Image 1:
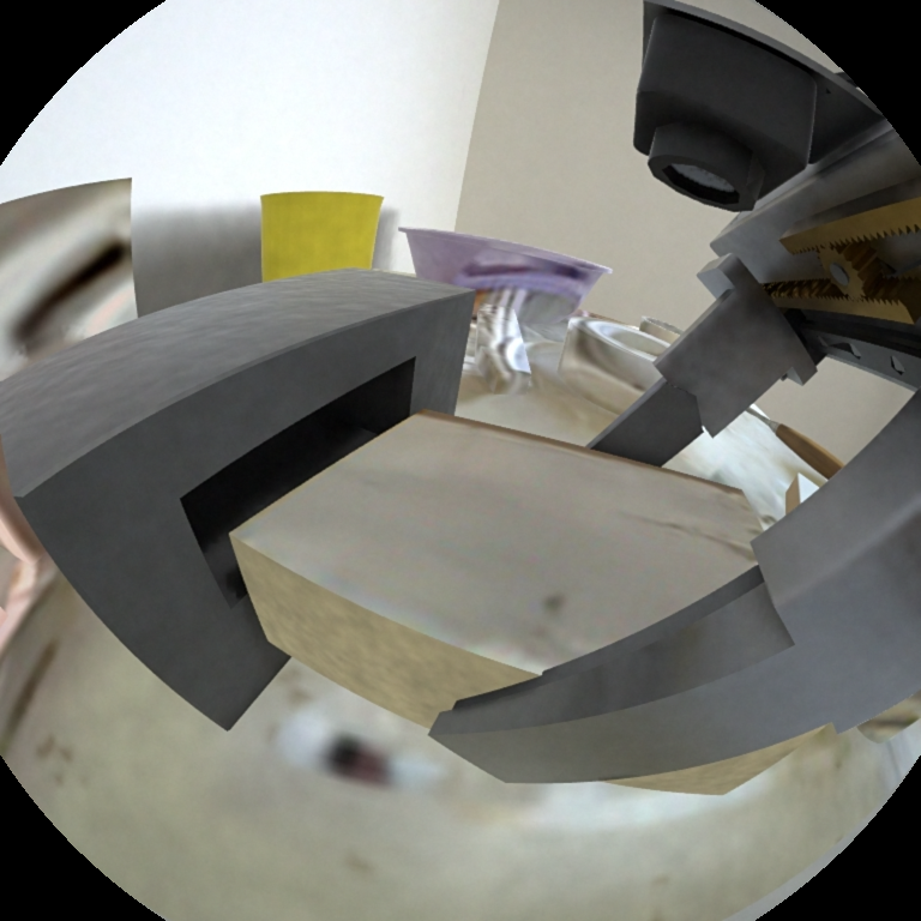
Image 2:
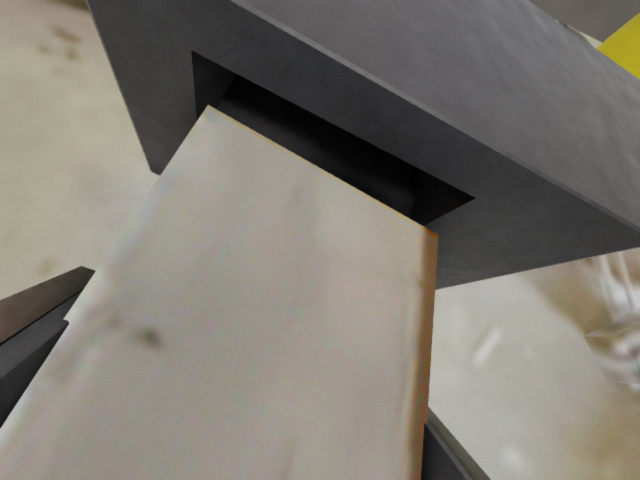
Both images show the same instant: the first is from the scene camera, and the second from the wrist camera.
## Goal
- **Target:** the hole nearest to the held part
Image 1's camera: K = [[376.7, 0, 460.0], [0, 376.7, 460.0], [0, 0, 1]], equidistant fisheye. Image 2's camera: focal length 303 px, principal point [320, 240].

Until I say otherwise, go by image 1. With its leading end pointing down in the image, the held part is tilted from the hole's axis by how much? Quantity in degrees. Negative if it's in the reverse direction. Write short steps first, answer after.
Leading end at [355, 506]
50 mm back along its center line: [568, 576]
If it were straight, that would be at [559, 597]
The difference has a component of 23.4 px up in the image
At about 4.89 px/mm, that's 23.4 / 4.89 = 4.8 mm
Its back end leans asin(4.8 / 50) = 6° that way, so its leading end points down in the image
=> 6
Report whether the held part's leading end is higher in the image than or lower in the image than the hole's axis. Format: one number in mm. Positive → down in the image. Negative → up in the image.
6.4
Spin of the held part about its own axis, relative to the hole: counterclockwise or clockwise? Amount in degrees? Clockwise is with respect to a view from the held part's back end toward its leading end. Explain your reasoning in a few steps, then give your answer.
Across its leading end, its midline runs from [352, 452] to [358, 551]
Matched to the hole, that would run from [348, 455] to [362, 547]
So it's rolled about 6° clockwise
=> 6° clockwise
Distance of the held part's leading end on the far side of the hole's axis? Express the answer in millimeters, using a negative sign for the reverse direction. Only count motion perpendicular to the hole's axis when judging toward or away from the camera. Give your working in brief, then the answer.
Image 1: leading end at [355, 506], hole at [330, 462]
Image 2: leading end at [314, 203], hole at [325, 165]
Let g be the gap along the axis, d the offset away from image 1's camera, and s the offset downward in image 1
s ≈ 6.4 mm
In image 1 it looks 9.4 mm out along the axis: 0.84 g + 0.53 d - 0.02 s = 9.4
In image 2 it looks 0.7 mm across the axis (right is positive): 0.57 d - 0.82 s = 0.7
Solving: g = 4.8 mm, d = 10.4 mm
=> 10.4
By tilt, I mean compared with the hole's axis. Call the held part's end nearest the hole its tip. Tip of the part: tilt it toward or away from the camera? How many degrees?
Toward, 4°
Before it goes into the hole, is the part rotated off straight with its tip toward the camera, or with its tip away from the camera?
It's rotated with its tip away from the camera.
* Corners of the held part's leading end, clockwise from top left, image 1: [228, 533], [424, 408], [419, 491], [268, 640]
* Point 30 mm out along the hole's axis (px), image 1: [456, 519]
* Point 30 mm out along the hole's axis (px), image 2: [286, 271]
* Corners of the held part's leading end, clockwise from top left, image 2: [208, 104], [438, 234], [378, 262], [194, 172]
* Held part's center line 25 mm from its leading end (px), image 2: [289, 280]
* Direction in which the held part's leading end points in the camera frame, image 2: [0.24, -0.84, 0.49]
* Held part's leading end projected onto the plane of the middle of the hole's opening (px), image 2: [319, 189]
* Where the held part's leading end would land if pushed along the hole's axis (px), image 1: [339, 498]
